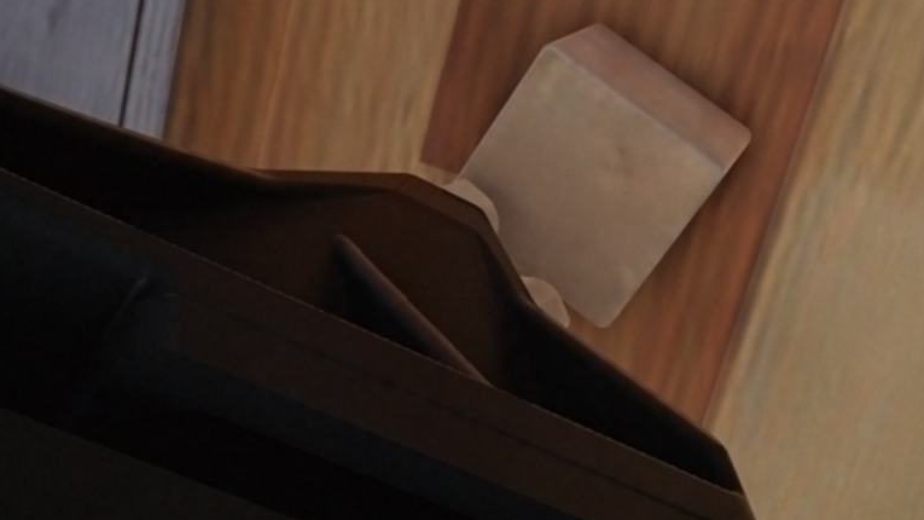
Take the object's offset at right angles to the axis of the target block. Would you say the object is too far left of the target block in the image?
Yes
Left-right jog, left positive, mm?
-13 mm
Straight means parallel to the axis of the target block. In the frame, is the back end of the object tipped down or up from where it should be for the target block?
up
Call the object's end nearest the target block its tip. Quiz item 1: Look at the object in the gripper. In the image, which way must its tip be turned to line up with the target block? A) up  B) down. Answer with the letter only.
A
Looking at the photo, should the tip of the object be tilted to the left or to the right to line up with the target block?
To the left.
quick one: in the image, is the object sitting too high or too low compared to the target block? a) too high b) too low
b
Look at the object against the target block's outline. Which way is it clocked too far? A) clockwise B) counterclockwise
A
